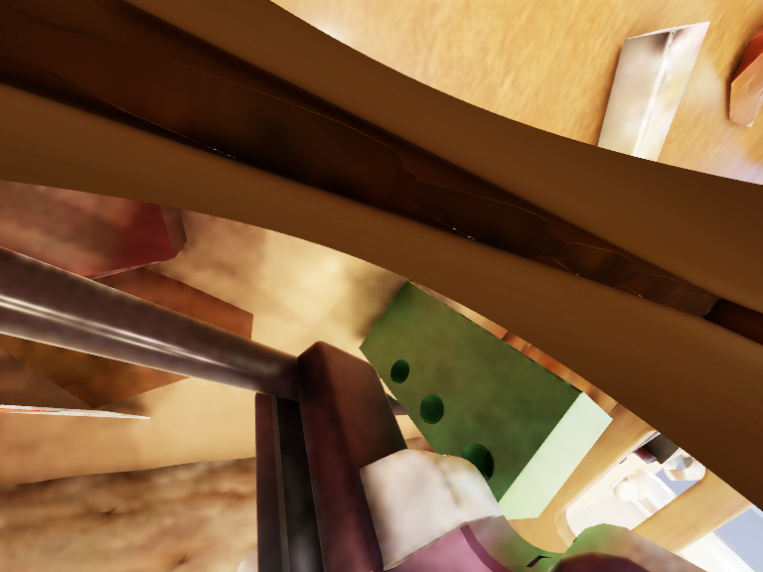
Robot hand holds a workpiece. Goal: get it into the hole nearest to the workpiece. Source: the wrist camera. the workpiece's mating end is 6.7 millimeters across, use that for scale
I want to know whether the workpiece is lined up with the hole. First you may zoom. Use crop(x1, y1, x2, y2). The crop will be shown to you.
crop(350, 380, 450, 480)
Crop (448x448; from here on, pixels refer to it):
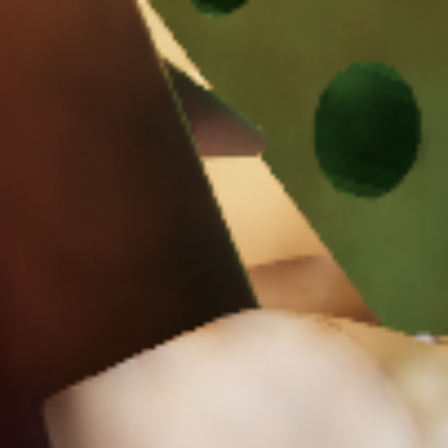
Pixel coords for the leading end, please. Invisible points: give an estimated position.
(255, 141)
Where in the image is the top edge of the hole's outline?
(379, 61)
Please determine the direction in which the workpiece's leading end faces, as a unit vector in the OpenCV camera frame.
[0.58, 0.46, 0.68]
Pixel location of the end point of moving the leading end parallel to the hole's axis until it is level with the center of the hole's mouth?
(327, 164)
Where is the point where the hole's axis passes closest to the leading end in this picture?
(295, 104)
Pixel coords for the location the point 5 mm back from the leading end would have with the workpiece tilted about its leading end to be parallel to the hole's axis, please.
(212, 127)
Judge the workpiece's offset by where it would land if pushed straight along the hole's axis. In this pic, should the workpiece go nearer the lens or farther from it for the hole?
Nearer
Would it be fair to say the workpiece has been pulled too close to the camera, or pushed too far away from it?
pushed
